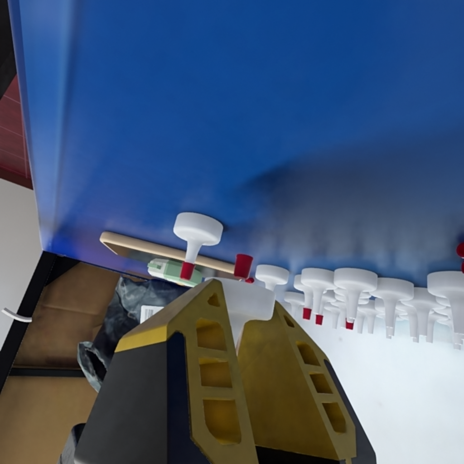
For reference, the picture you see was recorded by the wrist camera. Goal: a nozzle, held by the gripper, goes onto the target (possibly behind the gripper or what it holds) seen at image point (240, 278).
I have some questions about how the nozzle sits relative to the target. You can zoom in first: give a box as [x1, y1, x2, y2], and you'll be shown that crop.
[200, 250, 300, 350]
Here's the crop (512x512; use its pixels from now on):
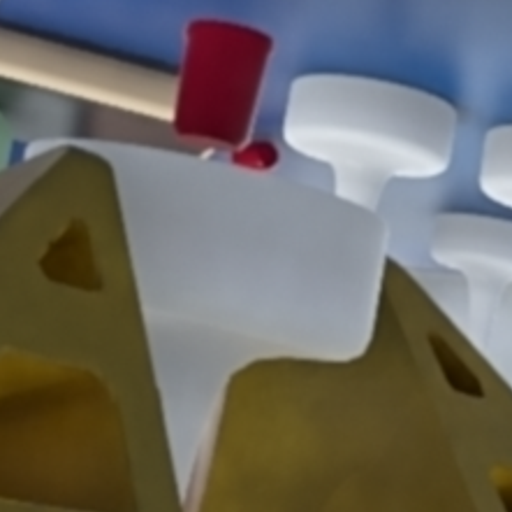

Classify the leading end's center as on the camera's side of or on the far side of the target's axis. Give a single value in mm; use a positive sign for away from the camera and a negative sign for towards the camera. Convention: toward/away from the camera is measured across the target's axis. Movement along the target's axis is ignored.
-3.6

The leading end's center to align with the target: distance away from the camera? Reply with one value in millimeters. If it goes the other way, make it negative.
3.6

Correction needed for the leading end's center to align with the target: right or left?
Left

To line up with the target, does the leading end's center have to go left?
Yes
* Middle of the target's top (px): (208, 143)
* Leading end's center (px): (206, 188)
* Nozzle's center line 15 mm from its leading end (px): (169, 364)
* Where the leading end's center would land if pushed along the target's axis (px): (216, 138)
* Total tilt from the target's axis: 0 degrees
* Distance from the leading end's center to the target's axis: 3.6 mm
